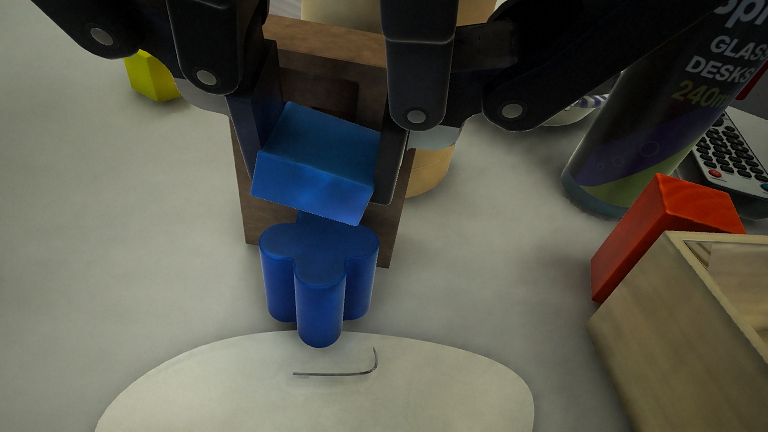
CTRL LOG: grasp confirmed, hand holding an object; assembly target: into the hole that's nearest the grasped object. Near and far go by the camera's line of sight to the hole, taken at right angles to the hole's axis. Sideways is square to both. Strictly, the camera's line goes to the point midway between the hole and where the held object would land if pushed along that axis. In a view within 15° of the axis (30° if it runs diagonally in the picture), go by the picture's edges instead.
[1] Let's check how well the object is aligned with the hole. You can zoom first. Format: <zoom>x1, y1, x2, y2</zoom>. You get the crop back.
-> <zoom>170, 0, 500, 330</zoom>
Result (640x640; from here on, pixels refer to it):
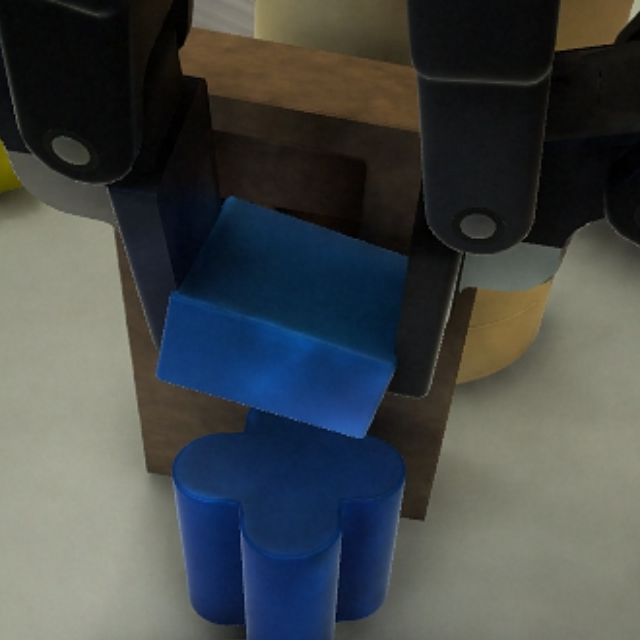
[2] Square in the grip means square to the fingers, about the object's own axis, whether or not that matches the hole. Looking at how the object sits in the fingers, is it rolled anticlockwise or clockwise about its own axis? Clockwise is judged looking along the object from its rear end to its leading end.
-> clockwise
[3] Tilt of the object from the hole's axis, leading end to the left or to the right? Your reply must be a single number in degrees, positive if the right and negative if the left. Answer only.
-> -1
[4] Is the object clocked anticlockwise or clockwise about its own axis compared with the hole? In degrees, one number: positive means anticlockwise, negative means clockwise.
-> -11
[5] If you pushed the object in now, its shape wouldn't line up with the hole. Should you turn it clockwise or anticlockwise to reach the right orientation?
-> Turn it anticlockwise.
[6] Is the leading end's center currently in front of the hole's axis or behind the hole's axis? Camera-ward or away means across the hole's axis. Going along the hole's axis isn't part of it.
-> behind
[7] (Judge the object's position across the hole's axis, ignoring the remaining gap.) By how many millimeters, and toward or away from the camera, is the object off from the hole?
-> 1.7 mm away from the camera.
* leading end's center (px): (312, 265)
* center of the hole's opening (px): (259, 194)
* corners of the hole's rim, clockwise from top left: (149, 118), (367, 157), (357, 263), (160, 228)
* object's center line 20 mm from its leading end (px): (289, 333)
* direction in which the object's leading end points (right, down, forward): [0.09, -0.67, 0.73]
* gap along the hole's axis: 9.6 mm
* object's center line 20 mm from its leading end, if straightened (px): (286, 333)
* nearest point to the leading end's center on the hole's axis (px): (244, 221)
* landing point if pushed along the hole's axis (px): (323, 237)
